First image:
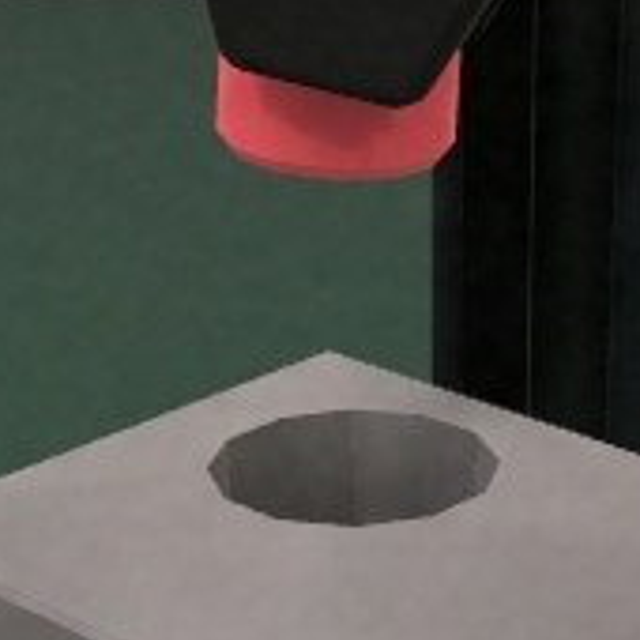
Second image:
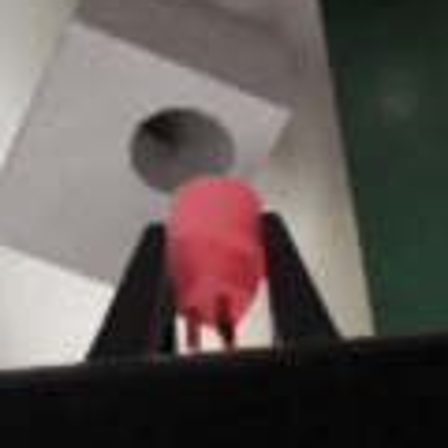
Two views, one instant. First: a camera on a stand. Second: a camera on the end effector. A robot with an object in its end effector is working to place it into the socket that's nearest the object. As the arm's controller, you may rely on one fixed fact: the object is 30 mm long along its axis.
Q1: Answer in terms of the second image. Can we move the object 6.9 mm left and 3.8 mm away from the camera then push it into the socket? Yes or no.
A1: No. Swing the object's tail end 3.8 degrees toward the camera, pivoting on its leading end. Then make that move, and slide it straight in.
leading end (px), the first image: (335, 147)
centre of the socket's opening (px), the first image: (353, 464)
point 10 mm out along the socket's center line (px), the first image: (350, 339)
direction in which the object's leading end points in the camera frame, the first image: [-0.05, 0.88, 0.47]
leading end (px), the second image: (214, 209)
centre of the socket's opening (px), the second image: (181, 153)
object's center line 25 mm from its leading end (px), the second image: (216, 323)
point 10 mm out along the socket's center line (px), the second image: (179, 183)
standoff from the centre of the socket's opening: 22.1 mm
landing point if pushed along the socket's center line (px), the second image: (216, 139)
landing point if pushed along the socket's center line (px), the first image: (341, 425)
